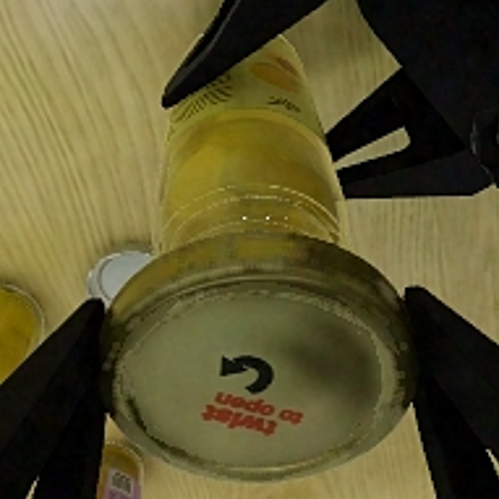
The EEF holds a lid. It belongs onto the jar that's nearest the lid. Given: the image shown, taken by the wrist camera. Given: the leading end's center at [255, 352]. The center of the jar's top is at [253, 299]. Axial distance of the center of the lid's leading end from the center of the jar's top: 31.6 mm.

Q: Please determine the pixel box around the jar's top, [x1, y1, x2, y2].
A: [150, 215, 357, 369]

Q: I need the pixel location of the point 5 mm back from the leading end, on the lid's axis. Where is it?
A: [256, 374]

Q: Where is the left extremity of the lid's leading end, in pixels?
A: [102, 359]

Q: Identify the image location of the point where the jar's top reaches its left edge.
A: [150, 303]

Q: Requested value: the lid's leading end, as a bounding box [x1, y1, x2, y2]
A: [100, 228, 411, 448]

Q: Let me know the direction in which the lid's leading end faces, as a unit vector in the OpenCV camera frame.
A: [0.01, -0.48, 0.88]

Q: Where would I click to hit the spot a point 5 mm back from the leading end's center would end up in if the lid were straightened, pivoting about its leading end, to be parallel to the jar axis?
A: [256, 375]

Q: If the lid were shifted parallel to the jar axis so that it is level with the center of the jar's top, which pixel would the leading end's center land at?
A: [248, 241]

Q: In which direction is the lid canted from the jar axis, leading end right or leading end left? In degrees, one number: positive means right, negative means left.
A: 0

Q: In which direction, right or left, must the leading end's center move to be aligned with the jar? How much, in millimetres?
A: Right, 0.3 mm

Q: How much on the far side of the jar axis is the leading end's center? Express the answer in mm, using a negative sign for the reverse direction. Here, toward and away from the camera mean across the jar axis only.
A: -17.8

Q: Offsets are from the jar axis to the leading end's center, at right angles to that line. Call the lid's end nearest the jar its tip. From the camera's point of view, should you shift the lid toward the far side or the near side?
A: The far side
